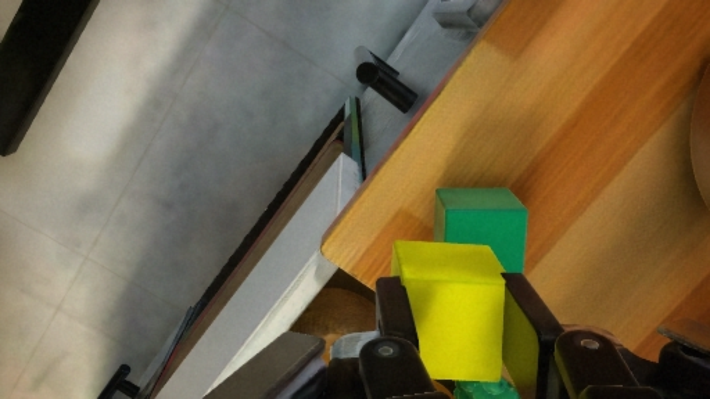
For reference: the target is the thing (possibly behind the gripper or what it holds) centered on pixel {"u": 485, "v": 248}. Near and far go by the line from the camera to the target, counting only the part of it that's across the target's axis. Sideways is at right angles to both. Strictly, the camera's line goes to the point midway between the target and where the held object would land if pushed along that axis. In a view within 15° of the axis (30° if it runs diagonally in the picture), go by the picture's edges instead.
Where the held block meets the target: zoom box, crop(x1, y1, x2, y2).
crop(260, 59, 600, 399)
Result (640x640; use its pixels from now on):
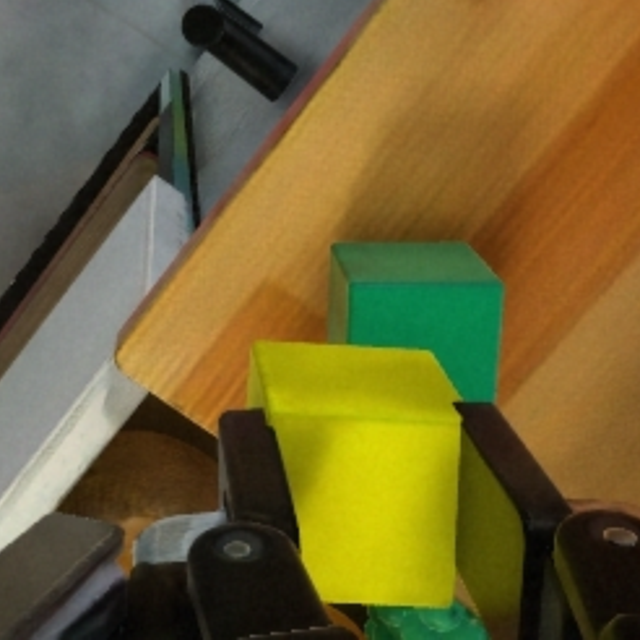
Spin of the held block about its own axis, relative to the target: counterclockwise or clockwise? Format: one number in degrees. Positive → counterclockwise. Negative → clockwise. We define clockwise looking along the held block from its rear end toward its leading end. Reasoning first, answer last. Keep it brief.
Across its leading end, its midline runs from (243, 422) to (420, 432)
Matched to the target, that would run from (243, 428) to (421, 426)
So it's rolled about 4° clockwise
So: -4
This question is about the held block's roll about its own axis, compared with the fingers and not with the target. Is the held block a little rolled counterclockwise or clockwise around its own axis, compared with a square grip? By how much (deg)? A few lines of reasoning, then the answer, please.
Across its leading end, its midline runs from (243, 422) to (420, 432)
Square in the fingers, that would run from (243, 430) to (421, 425)
So it's rolled about 5° clockwise
So: Clockwise, 5°
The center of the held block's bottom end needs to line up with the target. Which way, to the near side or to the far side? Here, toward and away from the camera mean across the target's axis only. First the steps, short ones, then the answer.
Leading end at (332, 427), target at (424, 356)
Gap along the axis ≈ 32.1 mm
Pushed straight on, it lands at (309, 356)
Its miss has a component of 45.7 px to the near side
Scale that way ≈ 4.89 px/mm
Offset = 45.7 / 4.89 = 9.3 mm
So: Far side
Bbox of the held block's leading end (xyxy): [236, 338, 432, 512]
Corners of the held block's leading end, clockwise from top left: (251, 338), (432, 348), (409, 512), (236, 503)
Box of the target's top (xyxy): [345, 283, 505, 426]
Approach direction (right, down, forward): [-0.01, -0.29, 0.96]
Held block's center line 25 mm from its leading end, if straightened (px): (356, 501)
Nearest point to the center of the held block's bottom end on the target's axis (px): (465, 427)
